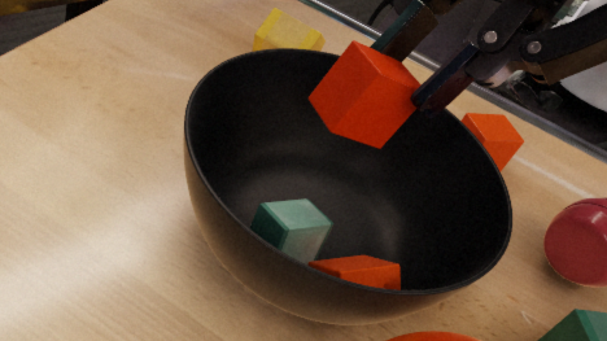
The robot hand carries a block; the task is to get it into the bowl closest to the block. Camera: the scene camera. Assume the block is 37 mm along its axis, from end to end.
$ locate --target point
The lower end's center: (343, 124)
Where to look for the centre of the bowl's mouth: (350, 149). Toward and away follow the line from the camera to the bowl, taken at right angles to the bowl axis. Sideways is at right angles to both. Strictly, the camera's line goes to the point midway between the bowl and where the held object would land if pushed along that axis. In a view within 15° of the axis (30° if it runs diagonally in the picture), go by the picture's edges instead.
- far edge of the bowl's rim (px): (388, 74)
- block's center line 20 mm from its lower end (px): (369, 93)
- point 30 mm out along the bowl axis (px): (375, 104)
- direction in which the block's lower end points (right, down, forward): [-0.51, 0.70, 0.49]
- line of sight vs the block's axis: 71.6°
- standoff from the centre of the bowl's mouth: 9.3 mm
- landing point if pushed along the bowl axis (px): (336, 137)
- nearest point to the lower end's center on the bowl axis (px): (357, 136)

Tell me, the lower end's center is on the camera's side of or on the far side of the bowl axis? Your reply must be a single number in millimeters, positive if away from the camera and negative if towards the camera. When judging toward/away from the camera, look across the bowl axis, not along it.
4.0

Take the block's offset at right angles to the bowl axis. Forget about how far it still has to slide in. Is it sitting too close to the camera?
No

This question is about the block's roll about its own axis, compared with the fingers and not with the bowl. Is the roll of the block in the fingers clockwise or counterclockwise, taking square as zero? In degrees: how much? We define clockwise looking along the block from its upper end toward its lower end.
12.2° clockwise

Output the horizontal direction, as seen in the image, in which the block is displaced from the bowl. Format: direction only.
left

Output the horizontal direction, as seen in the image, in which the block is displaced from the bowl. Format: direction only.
left

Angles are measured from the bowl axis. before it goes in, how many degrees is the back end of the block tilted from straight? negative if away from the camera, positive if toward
-16.4°

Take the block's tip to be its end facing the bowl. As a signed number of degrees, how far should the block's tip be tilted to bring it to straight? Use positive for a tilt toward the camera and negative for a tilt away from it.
-16.4°
